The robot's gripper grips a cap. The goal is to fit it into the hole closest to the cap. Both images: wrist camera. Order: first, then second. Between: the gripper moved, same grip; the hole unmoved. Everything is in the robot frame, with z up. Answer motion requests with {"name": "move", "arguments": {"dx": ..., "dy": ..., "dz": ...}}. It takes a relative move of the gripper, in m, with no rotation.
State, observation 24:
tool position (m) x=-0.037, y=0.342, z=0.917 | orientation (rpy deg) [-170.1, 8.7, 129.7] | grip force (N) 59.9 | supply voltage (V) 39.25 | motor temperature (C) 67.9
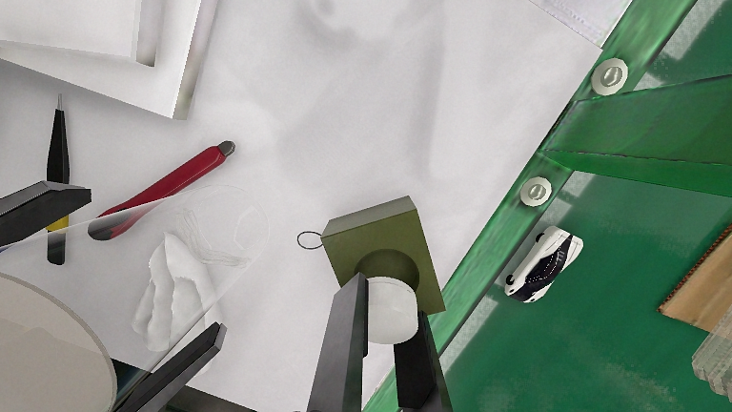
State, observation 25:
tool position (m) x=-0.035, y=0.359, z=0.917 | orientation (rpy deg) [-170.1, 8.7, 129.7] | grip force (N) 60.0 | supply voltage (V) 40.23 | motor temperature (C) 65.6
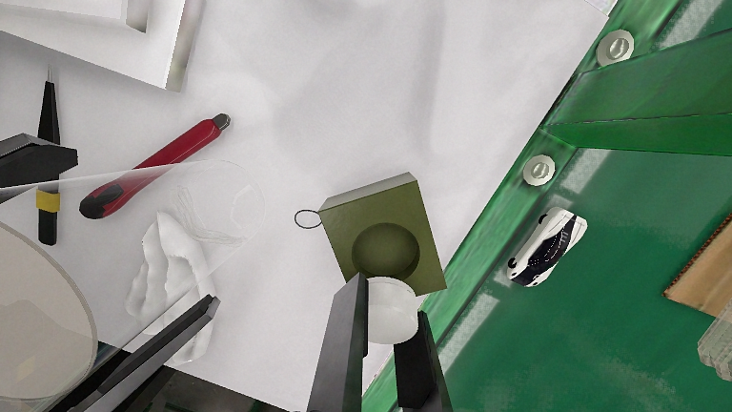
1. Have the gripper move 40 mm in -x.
{"name": "move", "arguments": {"dx": -0.040, "dy": 0.000, "dz": 0.000}}
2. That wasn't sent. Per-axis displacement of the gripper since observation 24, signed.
x=0.002, y=0.017, z=0.000
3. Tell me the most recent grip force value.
60.0 N
